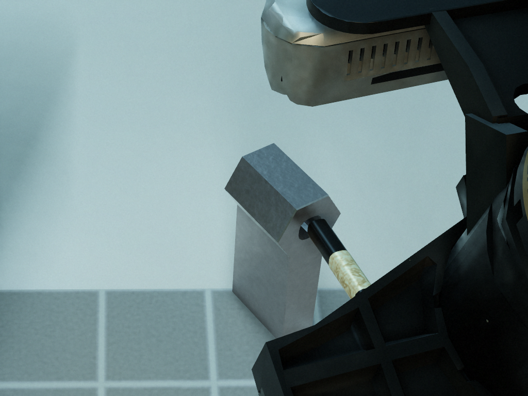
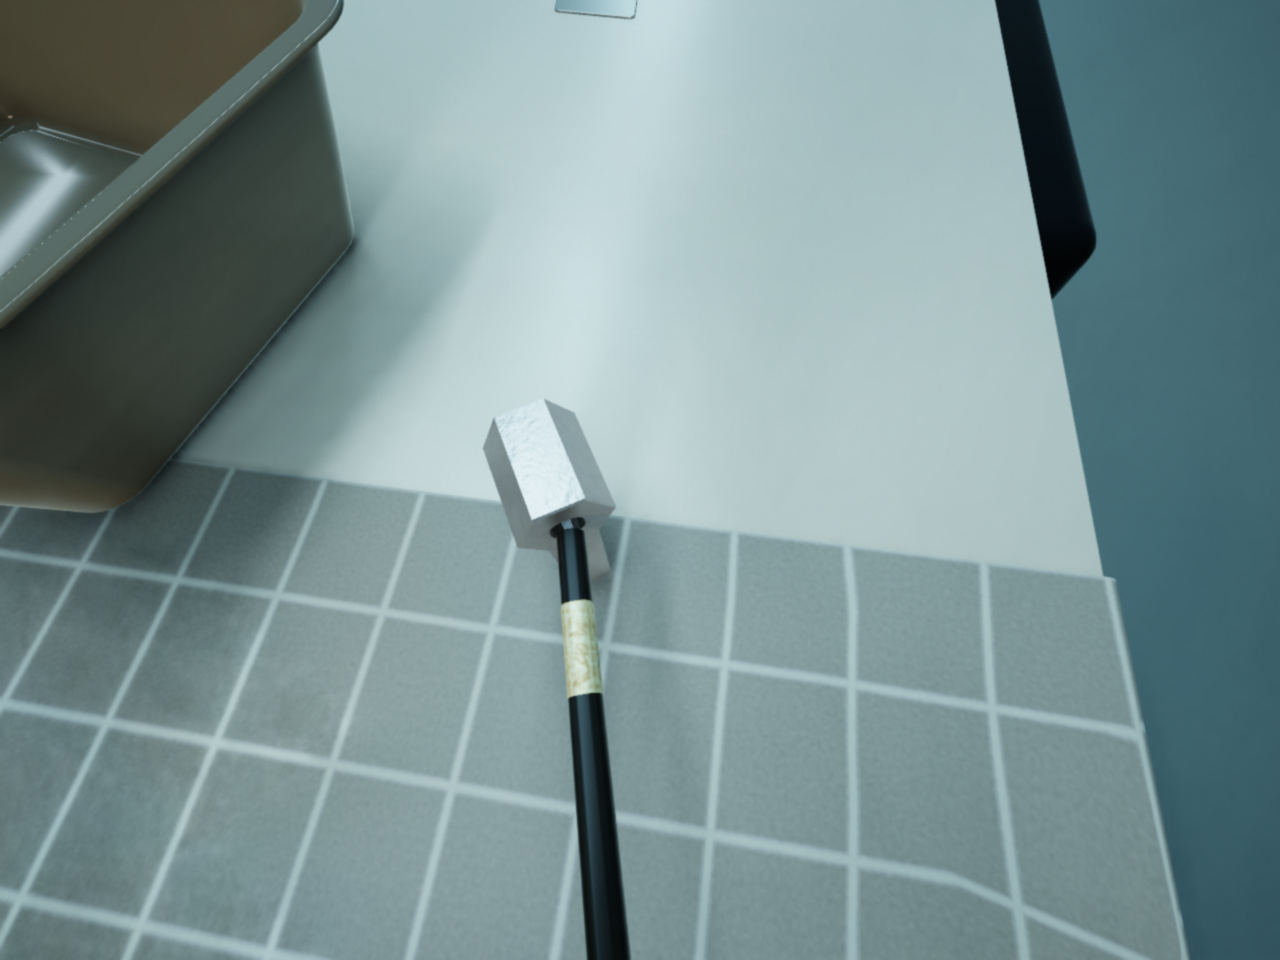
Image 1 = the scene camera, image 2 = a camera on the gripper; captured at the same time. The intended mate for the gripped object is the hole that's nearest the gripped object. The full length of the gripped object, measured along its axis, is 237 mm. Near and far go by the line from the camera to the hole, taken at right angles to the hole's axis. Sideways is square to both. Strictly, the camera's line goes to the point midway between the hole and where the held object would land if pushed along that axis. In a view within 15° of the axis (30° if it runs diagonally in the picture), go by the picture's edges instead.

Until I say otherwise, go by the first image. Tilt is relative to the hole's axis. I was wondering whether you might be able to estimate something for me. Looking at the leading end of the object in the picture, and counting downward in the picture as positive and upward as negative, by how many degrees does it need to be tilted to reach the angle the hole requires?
+8°
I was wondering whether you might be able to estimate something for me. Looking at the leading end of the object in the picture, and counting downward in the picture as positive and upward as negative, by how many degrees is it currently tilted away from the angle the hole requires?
-8°
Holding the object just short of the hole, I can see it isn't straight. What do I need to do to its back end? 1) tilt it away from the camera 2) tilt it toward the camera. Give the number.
1
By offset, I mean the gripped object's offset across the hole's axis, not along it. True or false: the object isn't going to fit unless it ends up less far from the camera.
False
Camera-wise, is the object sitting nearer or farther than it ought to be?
nearer
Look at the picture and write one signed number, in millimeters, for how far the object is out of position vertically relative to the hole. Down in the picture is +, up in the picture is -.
-2 mm
